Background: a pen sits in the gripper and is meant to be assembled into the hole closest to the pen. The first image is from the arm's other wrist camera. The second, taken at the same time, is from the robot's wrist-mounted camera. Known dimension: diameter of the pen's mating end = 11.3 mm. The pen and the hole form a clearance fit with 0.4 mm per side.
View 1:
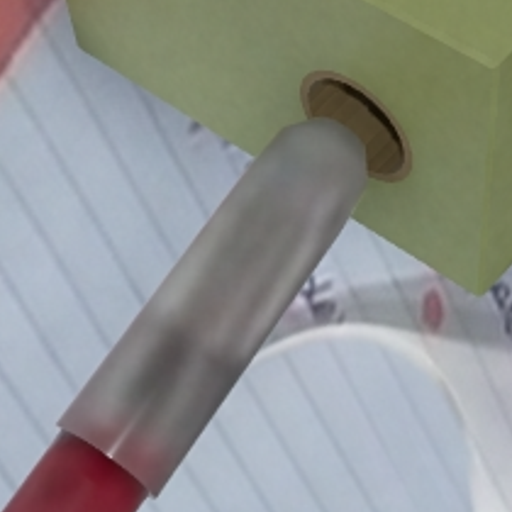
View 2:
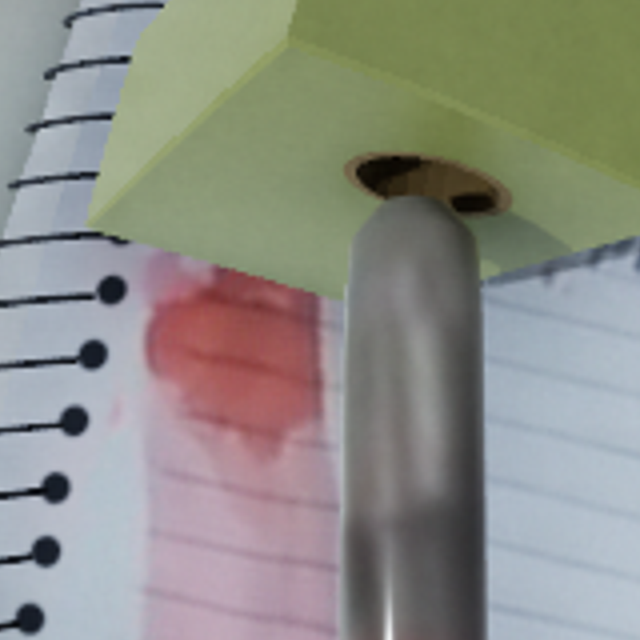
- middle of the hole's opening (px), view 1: (355, 127)
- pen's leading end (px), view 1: (343, 131)
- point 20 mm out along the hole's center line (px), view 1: (221, 259)
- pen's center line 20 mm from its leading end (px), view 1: (228, 290)
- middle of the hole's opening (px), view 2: (427, 186)
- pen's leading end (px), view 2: (414, 201)
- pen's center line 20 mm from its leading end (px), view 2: (413, 437)
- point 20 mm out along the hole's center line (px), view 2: (378, 415)
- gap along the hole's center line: 2 mm
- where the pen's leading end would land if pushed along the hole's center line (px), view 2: (418, 183)
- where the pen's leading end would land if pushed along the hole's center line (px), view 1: (353, 121)
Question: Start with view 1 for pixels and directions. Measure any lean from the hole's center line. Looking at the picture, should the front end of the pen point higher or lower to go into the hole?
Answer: lower
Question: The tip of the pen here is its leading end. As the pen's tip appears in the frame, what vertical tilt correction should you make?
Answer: Tip tilted down
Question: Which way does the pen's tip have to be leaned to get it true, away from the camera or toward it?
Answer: Away
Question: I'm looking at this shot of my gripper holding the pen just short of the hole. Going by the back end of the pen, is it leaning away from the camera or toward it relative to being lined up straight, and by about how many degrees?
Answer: Away from the camera, 7°
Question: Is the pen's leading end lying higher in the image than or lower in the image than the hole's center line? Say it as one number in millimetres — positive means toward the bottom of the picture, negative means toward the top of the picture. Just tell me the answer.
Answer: -1
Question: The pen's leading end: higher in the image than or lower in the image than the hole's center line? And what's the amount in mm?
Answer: 1 mm higher
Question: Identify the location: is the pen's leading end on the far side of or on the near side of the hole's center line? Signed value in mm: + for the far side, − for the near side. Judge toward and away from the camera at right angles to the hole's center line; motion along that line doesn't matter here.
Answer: -1
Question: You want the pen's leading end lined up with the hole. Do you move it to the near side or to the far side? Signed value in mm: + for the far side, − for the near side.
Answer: 1
